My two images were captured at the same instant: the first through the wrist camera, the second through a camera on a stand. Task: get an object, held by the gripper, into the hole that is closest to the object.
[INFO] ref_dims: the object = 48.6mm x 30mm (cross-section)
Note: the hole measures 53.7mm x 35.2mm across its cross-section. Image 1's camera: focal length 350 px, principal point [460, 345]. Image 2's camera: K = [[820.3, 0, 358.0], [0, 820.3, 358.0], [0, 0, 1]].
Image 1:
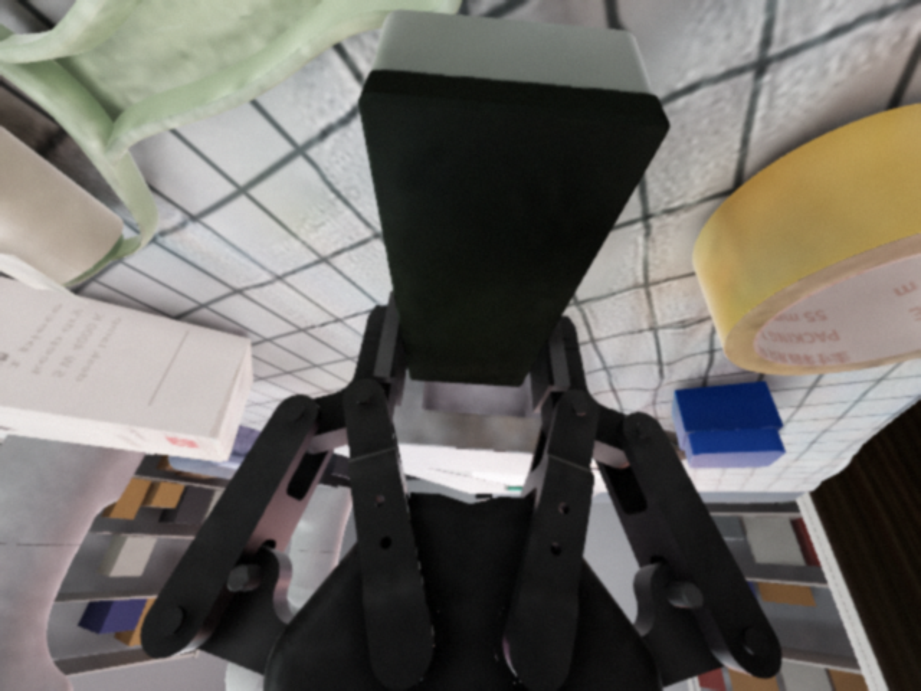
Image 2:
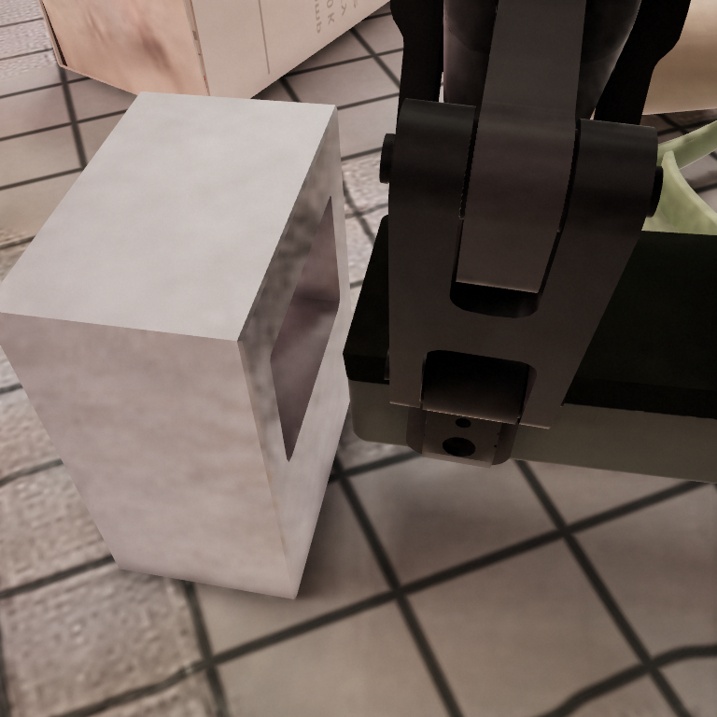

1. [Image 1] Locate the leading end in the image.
[466, 354]

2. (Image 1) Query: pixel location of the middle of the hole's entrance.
[482, 377]

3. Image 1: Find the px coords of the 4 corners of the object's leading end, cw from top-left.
[417, 322], [517, 329], [519, 388], [410, 381]

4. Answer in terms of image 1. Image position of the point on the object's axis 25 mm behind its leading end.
[471, 324]

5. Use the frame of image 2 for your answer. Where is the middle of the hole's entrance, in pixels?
[310, 326]

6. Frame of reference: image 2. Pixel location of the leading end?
[365, 323]

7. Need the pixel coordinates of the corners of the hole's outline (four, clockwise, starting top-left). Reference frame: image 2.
[331, 192], [340, 302], [288, 467], [268, 360]

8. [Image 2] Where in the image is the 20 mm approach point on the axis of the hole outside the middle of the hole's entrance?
[397, 336]

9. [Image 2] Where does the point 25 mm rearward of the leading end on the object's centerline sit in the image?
[471, 333]

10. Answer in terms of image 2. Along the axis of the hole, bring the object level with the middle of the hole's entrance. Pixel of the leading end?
[321, 318]

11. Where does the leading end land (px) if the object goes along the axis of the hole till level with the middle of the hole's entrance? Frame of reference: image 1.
[464, 364]

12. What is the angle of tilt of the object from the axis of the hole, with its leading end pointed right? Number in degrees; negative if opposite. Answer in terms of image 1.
0

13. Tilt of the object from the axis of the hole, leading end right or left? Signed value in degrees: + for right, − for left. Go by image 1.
0

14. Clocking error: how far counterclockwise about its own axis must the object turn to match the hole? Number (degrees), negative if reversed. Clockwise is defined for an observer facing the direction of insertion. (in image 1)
-1

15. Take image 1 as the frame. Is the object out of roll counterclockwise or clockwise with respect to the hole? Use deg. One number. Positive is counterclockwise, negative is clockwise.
1

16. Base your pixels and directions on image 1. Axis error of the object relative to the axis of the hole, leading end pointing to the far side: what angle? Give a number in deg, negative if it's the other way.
2

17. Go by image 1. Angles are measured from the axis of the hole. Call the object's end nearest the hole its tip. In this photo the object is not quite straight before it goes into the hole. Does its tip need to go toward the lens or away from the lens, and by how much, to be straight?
Toward the lens, 2°

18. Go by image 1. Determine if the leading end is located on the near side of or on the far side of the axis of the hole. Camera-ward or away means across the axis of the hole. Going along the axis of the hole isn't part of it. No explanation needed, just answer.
far side

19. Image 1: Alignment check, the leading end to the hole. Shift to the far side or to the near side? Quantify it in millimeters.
4.6 mm to the near side
